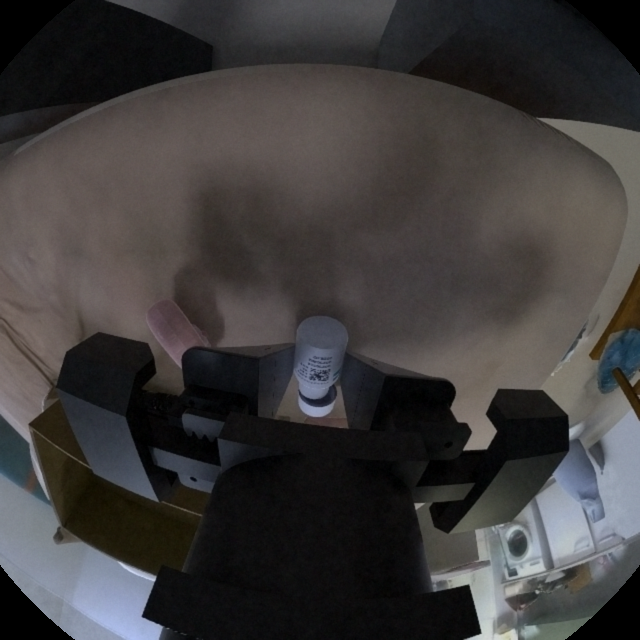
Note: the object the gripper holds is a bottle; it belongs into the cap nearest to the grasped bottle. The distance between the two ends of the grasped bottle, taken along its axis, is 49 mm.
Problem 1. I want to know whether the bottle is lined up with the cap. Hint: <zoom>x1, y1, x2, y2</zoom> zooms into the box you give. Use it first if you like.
<zoom>260, 320, 380, 440</zoom>
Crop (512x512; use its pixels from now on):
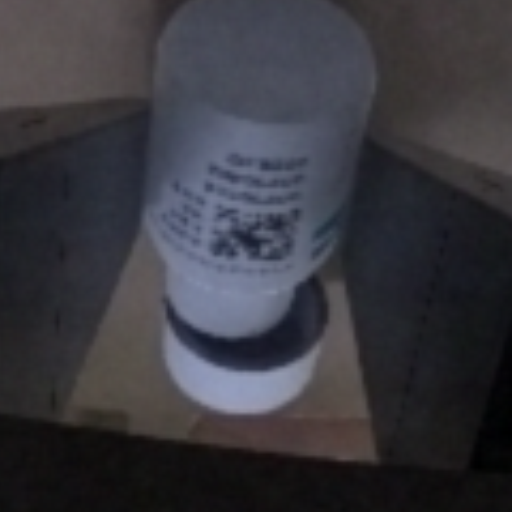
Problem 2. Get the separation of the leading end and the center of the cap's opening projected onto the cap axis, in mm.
1.0 mm
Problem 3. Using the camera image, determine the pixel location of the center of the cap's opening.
(247, 304)
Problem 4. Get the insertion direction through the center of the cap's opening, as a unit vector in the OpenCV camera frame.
[-0.10, 0.78, 0.61]
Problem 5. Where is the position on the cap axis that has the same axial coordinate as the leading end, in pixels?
(247, 299)
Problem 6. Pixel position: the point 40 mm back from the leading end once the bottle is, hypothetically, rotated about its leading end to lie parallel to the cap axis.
(255, 88)
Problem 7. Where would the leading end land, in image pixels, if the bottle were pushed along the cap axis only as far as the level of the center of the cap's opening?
(229, 289)
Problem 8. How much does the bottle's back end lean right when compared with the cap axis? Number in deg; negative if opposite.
1
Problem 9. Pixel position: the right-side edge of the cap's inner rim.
(317, 313)
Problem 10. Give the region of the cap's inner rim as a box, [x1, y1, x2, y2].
[175, 249, 317, 362]
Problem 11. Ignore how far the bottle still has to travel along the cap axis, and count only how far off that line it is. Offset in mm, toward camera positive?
-2.2 mm
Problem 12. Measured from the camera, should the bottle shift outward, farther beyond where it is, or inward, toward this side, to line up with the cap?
Inward
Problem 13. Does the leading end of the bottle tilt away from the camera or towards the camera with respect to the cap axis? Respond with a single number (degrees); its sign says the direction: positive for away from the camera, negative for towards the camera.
1
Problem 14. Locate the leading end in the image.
(229, 285)
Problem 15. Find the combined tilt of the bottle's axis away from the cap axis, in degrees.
2°
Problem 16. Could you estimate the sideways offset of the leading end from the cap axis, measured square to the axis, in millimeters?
3.7 mm
